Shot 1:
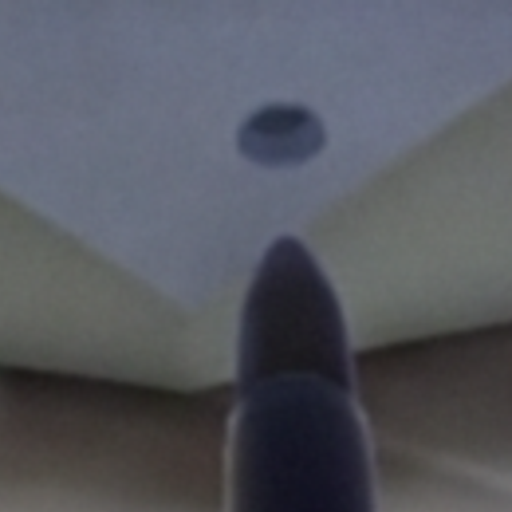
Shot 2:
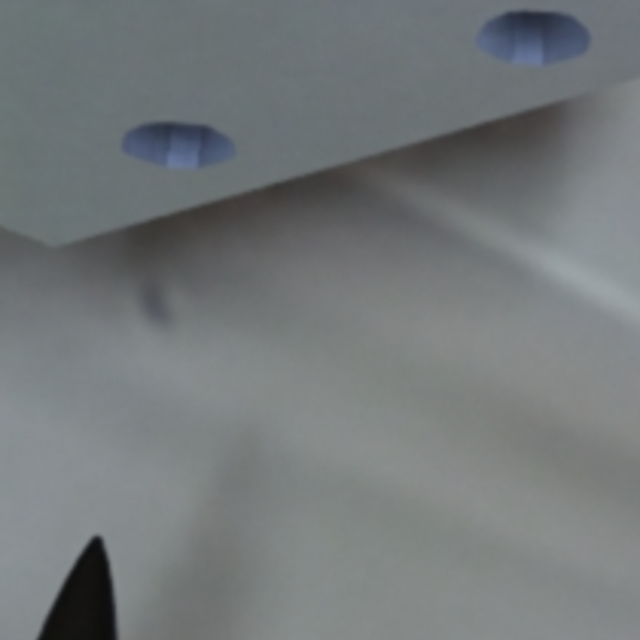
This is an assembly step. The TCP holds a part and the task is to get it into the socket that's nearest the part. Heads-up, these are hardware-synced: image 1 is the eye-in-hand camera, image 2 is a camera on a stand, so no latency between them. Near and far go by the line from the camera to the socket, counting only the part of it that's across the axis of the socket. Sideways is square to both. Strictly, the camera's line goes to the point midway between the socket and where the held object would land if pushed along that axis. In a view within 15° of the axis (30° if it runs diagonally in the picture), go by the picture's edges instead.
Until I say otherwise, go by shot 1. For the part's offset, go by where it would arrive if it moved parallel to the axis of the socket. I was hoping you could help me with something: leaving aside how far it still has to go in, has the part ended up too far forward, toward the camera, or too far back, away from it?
forward
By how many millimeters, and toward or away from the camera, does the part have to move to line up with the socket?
2.9 mm away from the camera.
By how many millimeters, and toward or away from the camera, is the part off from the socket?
2.9 mm toward the camera.
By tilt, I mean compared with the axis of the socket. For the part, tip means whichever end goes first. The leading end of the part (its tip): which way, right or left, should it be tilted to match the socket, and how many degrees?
Left, 2°
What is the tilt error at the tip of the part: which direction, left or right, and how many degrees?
Right, 2°
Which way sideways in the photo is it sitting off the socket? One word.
left
